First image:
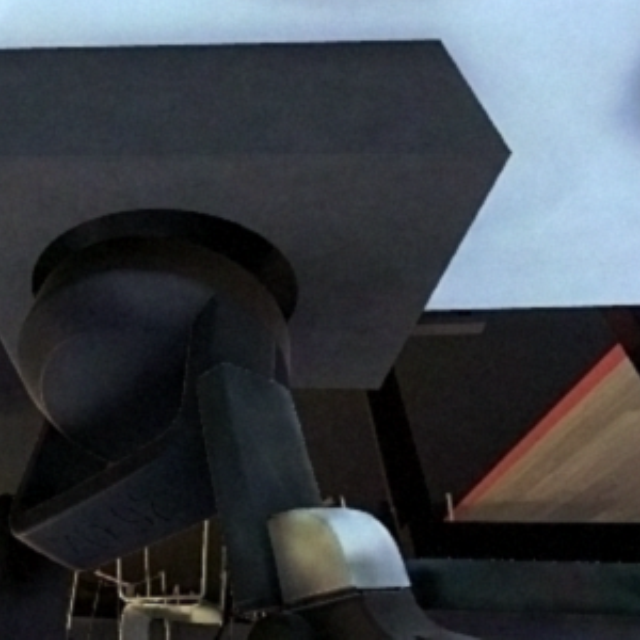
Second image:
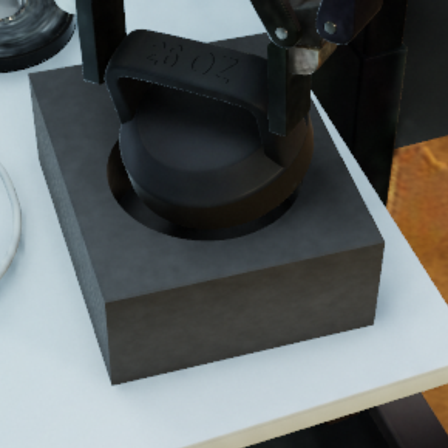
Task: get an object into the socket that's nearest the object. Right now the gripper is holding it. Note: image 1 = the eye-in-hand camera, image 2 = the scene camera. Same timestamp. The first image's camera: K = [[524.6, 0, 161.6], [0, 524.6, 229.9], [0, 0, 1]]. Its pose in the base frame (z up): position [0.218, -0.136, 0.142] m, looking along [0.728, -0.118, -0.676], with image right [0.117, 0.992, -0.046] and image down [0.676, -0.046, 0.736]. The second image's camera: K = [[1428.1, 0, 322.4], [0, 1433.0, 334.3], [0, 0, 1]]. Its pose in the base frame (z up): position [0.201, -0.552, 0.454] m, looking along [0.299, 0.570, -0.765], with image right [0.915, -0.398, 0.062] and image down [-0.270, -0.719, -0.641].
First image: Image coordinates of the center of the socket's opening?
(163, 301)
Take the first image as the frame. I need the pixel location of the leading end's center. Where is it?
(158, 340)
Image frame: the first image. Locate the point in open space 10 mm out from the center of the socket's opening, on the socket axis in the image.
(162, 329)
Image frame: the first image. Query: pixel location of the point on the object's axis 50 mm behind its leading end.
(120, 503)
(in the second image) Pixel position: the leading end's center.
(220, 150)
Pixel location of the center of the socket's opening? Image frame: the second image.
(205, 169)
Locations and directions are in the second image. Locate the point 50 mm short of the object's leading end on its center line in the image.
(193, 69)
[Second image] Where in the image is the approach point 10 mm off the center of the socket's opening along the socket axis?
(205, 151)
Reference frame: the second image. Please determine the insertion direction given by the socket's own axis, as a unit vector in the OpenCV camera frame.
[-0.06, 0.64, 0.77]
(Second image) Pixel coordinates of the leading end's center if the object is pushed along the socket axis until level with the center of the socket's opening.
(220, 169)
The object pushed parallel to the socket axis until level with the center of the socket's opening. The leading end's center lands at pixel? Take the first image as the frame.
(160, 312)
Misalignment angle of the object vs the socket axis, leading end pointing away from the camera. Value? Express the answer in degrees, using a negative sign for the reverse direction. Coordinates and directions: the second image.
10
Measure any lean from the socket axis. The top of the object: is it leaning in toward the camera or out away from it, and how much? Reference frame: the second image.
In toward the camera, 10 degrees
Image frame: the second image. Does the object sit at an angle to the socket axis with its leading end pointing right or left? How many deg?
right, 12°
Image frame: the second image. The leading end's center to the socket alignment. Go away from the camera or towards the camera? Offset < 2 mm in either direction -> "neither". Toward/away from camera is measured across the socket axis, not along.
neither
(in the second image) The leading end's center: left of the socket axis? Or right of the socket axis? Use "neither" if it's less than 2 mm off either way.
right
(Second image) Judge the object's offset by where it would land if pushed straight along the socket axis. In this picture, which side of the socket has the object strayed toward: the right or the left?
It has strayed toward the right.
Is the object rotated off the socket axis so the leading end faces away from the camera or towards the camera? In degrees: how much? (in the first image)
away, 14°
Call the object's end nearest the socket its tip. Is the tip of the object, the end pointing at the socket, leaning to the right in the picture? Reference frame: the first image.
Yes
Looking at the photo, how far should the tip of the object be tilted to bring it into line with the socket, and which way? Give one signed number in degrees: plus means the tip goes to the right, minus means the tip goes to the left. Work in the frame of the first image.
-7°
